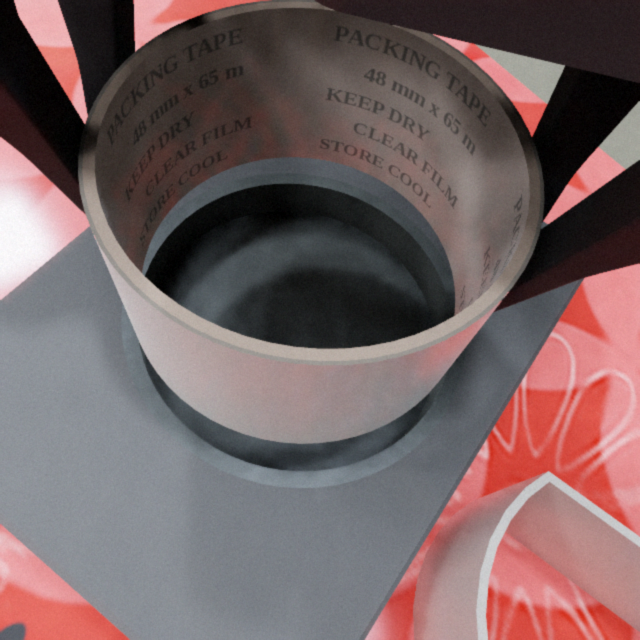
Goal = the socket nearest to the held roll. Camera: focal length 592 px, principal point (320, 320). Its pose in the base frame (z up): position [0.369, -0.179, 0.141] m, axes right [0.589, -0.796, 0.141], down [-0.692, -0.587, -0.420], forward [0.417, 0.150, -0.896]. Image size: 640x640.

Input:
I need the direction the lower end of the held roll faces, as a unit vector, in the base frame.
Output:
[0.01, -0.05, -1.00]

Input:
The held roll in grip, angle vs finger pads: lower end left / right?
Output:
Right

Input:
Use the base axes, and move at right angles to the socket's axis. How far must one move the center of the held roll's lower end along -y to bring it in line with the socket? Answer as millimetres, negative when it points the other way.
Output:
1.6

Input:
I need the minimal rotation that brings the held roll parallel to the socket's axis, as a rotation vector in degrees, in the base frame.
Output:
[3, 0, 0]

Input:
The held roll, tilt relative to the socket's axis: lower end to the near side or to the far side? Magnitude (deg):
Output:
1° to the near side

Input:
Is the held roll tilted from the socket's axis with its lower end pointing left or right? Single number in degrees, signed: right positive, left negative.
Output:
3

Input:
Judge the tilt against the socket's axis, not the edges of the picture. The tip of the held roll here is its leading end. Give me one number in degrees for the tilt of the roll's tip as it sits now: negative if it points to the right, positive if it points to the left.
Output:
-3°

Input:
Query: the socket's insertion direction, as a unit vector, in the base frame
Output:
[0.00, 0.00, -1.00]

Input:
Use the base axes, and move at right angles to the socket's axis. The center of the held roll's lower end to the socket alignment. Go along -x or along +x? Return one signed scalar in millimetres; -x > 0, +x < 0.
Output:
-0.7
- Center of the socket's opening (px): (300, 311)
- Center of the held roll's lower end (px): (301, 278)
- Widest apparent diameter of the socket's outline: 317 px
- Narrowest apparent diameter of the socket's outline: 284 px
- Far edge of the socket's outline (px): (330, 189)
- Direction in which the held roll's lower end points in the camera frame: [-0.10, 0.44, 0.89]
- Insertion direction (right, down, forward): [-0.14, 0.42, 0.90]
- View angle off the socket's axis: 27°
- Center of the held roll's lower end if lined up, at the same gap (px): (308, 280)
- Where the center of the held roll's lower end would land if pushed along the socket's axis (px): (294, 309)
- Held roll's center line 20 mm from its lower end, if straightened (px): (312, 233)
